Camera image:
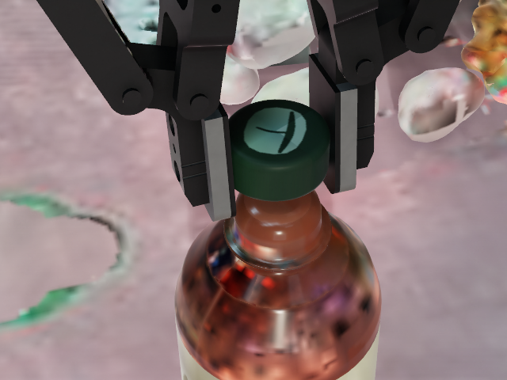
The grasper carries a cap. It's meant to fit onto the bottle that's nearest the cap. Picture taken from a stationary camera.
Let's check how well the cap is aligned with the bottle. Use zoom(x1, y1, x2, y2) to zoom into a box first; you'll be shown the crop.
zoom(200, 120, 340, 260)
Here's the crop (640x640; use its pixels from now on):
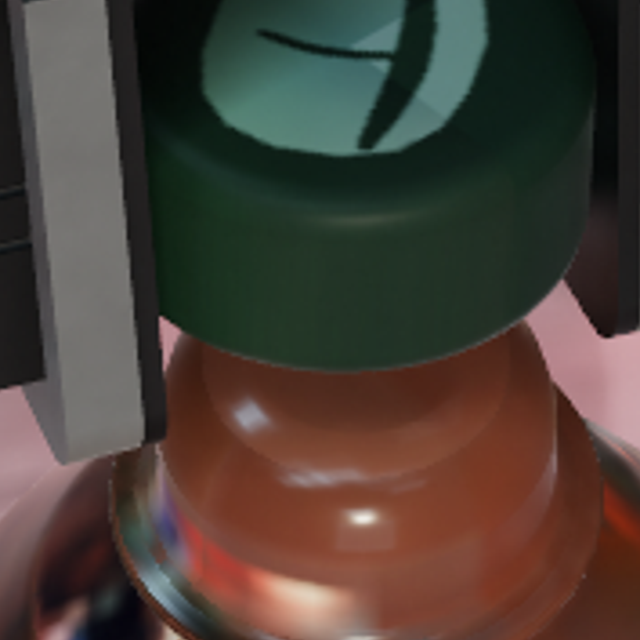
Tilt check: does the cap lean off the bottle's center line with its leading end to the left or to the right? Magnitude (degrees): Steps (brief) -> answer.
Leading end at (341,221)
10 mm back along its center line: (342,108)
If it were straight, that would be at (342,113)
The difference has a component of 0.7 px to the left
At about 15.89 px/mm, that's 0.7 / 15.89 = 0.0 mm
Its back end leans asin(0.0 / 10) = 0° that way
=> 0°
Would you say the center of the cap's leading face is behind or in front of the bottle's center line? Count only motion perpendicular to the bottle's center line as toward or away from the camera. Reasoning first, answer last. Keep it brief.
Leading end at (341,221), bottle at (358,350)
Gap along the axis ≈ 6.8 mm
Pushed straight on, it lands at (341,293)
Its miss has a component of 57.6 px away from the viewer
Scale that way ≈ 11.62 px/mm
Offset = 57.6 / 11.62 = 5.0 mm
=> Behind
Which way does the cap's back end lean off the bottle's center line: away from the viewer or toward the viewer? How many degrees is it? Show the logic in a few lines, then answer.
If it were straight, the cap would be seen about 43° from end-on
It's seen about 45° from end-on
Its back end leans 45 - 43 = 2° away from the viewer, so its leading end points toward the viewer
=> Away, 2°
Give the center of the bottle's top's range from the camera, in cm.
38.8 cm
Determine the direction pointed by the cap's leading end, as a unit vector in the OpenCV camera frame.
[0.01, 0.69, 0.72]
